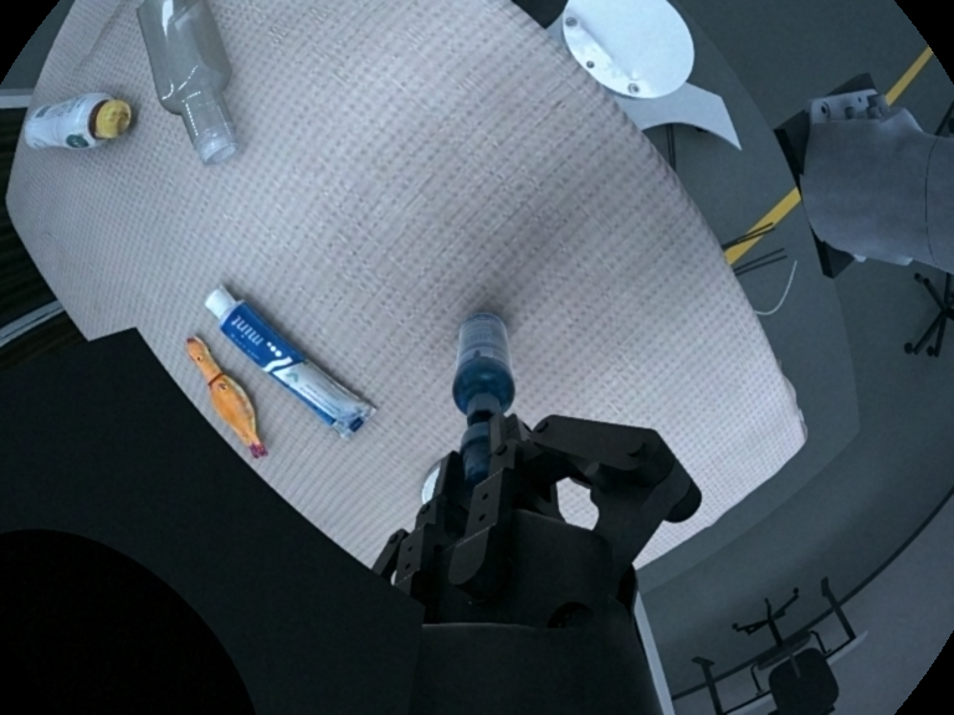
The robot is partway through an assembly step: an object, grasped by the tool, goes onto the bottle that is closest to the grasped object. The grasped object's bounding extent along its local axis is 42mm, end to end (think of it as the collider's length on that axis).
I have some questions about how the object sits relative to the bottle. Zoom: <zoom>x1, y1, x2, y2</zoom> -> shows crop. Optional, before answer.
<zoom>400, 380, 560, 540</zoom>
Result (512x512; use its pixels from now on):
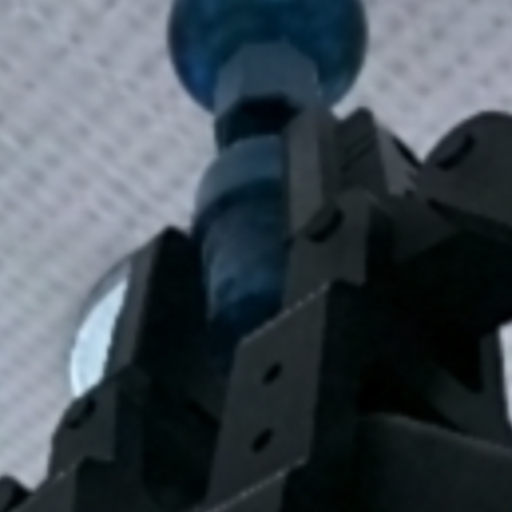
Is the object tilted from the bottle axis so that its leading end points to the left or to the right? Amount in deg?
1.2 degrees right
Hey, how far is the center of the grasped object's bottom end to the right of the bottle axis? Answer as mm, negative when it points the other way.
0.9
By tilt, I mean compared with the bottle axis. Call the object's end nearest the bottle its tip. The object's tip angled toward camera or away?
away
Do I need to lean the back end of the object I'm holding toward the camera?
No.
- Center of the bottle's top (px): [268, 138]
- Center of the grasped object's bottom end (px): [273, 200]
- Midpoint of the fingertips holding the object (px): [271, 238]
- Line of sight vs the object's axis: 27.4 degrees
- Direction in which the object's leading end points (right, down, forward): [0.04, -0.25, 0.97]
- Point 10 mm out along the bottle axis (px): [267, 173]
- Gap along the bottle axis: 15.2 mm
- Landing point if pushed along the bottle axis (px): [273, 146]
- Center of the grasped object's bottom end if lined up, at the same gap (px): [267, 192]
